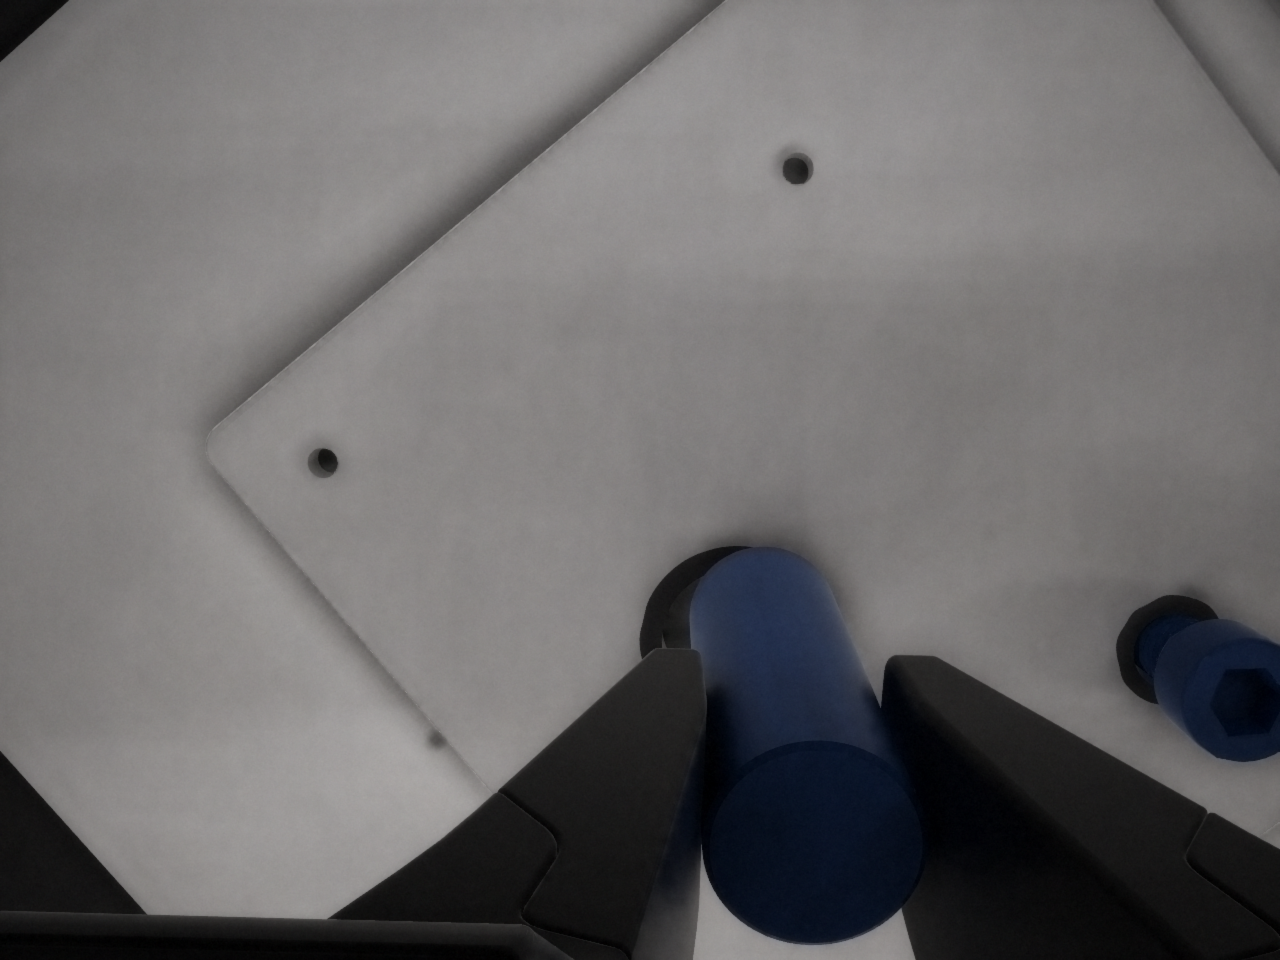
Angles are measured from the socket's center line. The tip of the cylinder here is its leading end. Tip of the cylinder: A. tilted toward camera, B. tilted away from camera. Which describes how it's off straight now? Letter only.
A
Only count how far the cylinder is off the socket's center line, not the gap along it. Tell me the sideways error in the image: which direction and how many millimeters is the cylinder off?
Right, 3.6 mm
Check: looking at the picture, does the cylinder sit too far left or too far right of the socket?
Too far right
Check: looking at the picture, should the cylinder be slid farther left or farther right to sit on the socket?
Farther left
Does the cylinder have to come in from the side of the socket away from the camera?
No
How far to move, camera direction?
3.1 mm away from the camera.
